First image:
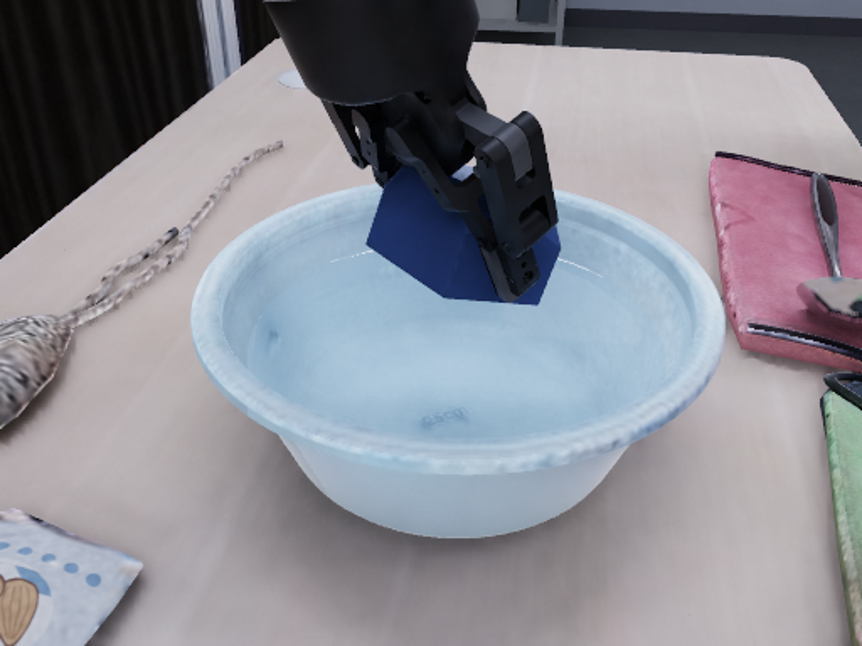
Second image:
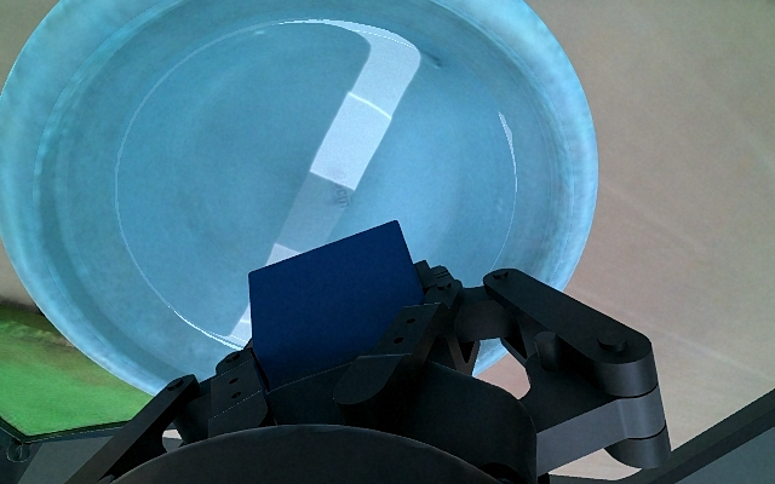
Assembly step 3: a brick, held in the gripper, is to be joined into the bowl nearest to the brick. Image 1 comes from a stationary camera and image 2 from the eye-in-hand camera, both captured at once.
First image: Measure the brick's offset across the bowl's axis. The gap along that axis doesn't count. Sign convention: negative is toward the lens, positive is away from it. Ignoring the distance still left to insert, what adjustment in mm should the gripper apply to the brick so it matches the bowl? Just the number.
-1.2
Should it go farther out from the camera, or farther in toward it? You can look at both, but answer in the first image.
Farther in toward the camera, 1.2 mm.
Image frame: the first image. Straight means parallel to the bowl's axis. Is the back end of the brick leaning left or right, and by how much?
Right, 18°
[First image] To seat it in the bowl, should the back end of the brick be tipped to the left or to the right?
left
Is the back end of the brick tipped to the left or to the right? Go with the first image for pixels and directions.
right
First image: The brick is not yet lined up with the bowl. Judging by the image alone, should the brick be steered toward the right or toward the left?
Toward the right
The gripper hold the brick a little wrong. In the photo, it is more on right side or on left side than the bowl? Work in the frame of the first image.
Left side
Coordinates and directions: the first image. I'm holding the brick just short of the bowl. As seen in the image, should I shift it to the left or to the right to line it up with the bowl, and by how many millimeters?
To the right, 2.4 mm
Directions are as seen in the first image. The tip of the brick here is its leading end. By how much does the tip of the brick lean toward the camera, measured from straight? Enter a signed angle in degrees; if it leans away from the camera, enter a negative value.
15°
